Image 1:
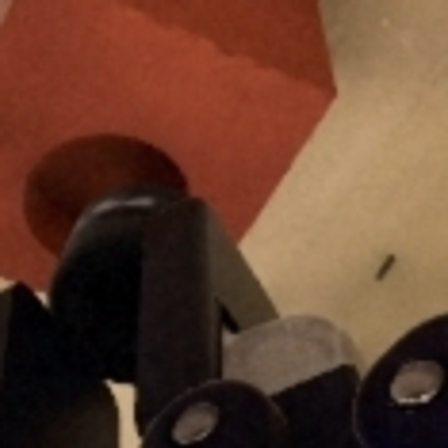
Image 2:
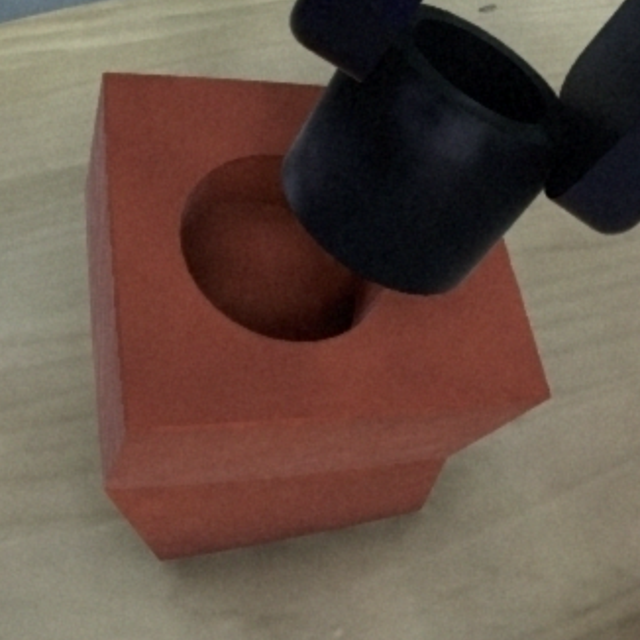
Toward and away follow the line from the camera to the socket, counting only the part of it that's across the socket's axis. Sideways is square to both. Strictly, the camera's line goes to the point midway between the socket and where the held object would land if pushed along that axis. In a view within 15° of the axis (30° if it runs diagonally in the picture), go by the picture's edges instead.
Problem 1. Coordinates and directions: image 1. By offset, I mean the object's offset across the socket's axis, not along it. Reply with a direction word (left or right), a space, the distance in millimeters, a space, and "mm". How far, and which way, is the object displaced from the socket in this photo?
right 5.6 mm
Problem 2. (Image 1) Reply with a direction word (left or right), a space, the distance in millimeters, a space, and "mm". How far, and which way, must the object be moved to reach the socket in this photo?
left 5.6 mm
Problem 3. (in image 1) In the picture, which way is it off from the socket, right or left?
right
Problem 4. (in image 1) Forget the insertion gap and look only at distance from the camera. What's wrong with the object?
Too close to the camera.
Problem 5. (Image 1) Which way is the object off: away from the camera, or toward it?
toward
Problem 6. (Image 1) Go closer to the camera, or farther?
Farther.
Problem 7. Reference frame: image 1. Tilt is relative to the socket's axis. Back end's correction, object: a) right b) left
a
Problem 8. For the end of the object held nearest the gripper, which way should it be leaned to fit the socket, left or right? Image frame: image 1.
right
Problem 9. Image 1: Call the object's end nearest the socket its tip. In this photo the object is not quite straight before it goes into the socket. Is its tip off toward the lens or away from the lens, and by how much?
Away from the lens, 14°
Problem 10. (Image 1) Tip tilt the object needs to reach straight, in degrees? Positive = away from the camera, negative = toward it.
-14°
